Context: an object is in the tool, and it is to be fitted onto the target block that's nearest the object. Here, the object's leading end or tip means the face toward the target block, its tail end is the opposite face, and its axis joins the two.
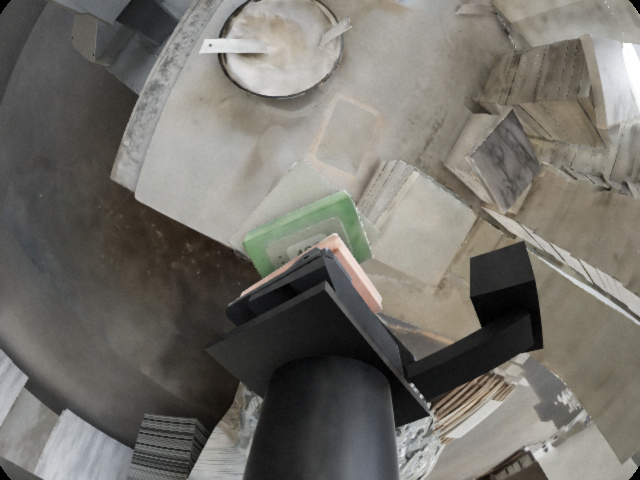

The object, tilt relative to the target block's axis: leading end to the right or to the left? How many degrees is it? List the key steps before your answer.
Leading end at (307, 291)
10 mm back along its center line: (307, 298)
If it were straight, that would be at (308, 298)
The difference has a component of 1.2 px to the left
At about 1.26 px/mm, that's 1.2 / 1.26 = 1.0 mm
Its tail end leans asin(1.0 / 10) = 6° that way, so its leading end points to the right
=> Right, 6°
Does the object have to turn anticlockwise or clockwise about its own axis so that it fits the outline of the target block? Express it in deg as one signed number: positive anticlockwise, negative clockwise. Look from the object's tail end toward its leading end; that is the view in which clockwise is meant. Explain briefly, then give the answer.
Across its leading end, its midline runs from (264, 316) to (356, 262)
Matched to the target block, that would run from (258, 308) to (362, 272)
So it's rolled about 13° anticlockwise
=> -13
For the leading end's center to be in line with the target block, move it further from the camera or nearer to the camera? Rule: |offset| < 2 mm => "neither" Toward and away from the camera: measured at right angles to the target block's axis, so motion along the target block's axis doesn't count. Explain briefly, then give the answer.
Leading end at (307, 291), target block at (309, 251)
Gap along the axis ≈ 8.3 mm
Pushed straight on, it lands at (307, 286)
Its miss has a component of 34.5 px further from the camera
Scale that way ≈ 1.08 px/mm
Offset = 34.5 / 1.08 = 31.9 mm
=> Nearer
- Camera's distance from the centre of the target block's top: 21.6 cm
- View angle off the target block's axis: 23°
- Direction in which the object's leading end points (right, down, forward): [0.00, -0.35, 0.94]
